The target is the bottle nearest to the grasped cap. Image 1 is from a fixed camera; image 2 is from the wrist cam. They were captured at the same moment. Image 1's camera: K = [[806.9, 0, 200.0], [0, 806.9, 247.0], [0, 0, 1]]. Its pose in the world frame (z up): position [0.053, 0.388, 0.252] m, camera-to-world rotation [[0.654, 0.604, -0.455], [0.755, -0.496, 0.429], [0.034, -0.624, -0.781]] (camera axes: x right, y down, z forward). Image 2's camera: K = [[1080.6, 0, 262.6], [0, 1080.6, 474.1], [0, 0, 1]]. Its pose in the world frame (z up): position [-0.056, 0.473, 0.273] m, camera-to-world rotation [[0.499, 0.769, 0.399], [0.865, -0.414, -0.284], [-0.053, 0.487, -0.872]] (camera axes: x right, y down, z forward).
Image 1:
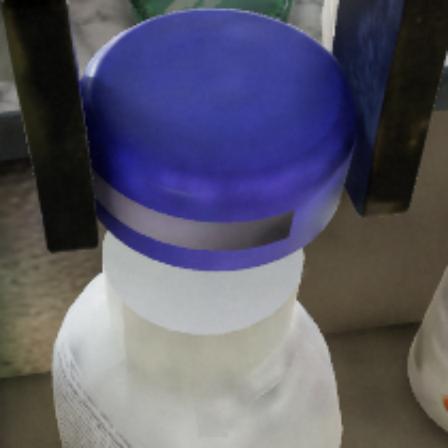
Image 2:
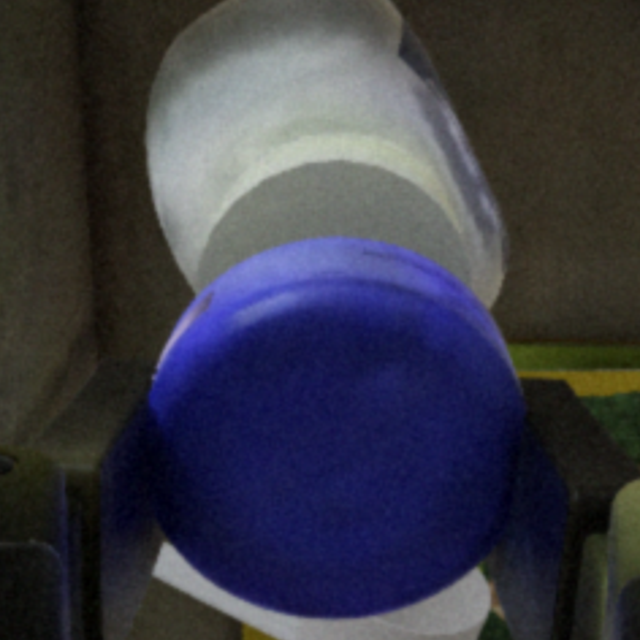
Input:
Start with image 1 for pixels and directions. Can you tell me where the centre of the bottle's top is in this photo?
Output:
[203, 250]
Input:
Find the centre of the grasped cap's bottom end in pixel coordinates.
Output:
[213, 171]
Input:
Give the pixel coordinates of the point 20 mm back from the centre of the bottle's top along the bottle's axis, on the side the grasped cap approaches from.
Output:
[207, 172]
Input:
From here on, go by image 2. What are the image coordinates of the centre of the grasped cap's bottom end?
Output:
[333, 402]
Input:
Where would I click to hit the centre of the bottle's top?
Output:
[333, 298]
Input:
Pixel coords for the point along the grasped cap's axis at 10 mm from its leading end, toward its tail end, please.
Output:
[333, 444]
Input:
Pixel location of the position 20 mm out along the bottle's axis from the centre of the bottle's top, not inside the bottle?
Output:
[333, 358]
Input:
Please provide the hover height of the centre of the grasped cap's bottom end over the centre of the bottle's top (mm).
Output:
24.0
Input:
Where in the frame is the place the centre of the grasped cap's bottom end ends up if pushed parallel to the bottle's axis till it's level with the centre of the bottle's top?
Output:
[332, 325]
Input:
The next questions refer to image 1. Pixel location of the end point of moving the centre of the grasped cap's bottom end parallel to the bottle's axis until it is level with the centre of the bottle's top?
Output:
[207, 266]
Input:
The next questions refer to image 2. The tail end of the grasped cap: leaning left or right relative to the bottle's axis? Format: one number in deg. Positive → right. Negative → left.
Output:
0
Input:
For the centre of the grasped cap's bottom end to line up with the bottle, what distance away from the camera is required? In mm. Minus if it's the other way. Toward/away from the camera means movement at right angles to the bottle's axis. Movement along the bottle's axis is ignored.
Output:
-3.7
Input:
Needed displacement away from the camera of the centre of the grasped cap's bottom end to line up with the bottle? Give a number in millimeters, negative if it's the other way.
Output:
-3.7
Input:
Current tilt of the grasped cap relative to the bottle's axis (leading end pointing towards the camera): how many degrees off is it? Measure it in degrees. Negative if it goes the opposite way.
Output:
1
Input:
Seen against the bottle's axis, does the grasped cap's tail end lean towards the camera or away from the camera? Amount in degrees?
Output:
1° away
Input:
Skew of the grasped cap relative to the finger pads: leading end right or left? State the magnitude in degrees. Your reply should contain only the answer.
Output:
1° left
